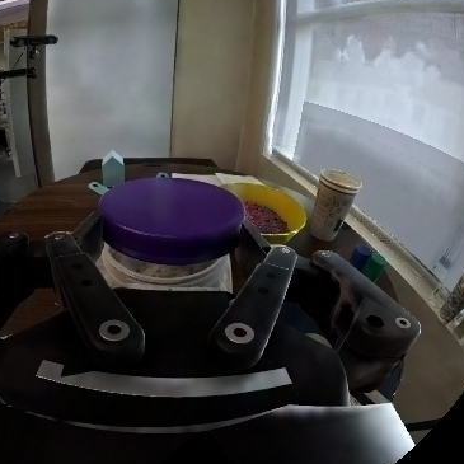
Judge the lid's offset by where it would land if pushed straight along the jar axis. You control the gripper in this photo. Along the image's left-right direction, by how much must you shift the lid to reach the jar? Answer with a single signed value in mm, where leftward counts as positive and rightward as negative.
+3.2 mm
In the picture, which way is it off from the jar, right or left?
right
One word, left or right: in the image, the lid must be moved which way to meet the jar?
left
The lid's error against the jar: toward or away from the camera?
Toward
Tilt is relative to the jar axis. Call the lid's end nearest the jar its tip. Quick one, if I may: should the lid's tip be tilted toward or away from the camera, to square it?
Away
